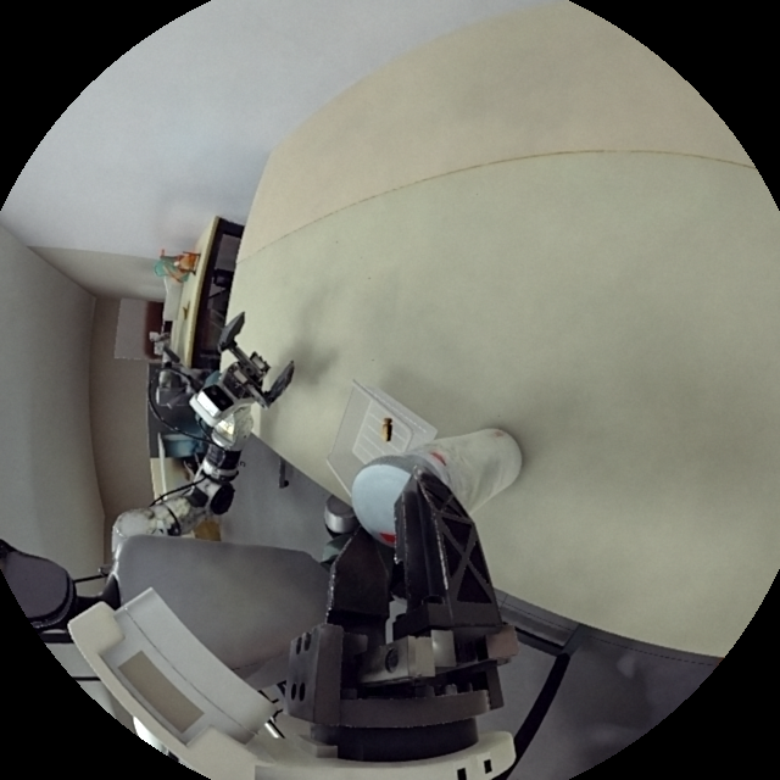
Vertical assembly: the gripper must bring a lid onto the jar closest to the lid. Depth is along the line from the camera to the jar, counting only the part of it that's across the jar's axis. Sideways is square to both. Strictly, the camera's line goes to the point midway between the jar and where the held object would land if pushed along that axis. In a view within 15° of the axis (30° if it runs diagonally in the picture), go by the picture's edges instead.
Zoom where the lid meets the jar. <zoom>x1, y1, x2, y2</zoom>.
<zoom>330, 430, 490, 590</zoom>
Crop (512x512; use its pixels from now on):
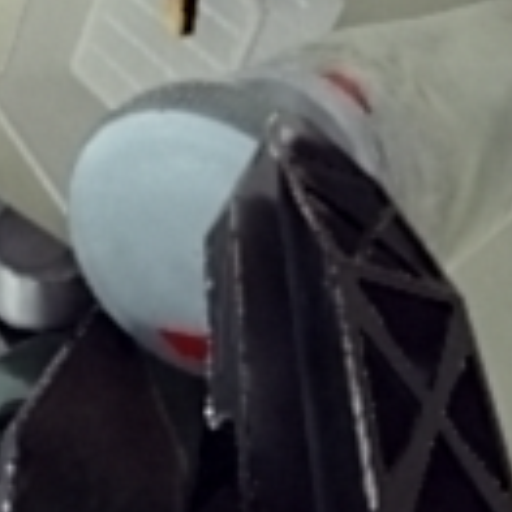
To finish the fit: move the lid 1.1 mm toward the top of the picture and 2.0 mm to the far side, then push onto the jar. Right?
Not yet. That move goes the wrong way. Tilt the lid's back end 14.7 degrees toward the top of the picture and 4.9 degrees to the far side, pivoting on its leading end. Shift the lid 1.1 mm toward the top of the picture and 2.0 mm to the near side. Then push it straight on.
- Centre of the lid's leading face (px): (225, 227)
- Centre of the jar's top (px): (260, 206)
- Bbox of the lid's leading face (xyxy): [94, 79, 378, 358]
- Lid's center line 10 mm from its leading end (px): (193, 257)
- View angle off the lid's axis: 41.1 degrees
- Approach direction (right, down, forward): [0.67, 0.02, 0.74]
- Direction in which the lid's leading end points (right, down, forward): [0.50, -0.15, 0.85]
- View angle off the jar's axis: 41.3 degrees
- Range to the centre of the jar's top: 15.6 cm
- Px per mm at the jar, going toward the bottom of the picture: 6.1
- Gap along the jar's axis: 7.5 mm
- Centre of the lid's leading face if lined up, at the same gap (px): (231, 217)
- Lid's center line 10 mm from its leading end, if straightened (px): (182, 243)
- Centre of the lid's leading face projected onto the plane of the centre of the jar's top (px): (255, 215)
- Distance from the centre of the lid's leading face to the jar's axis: 2.2 mm
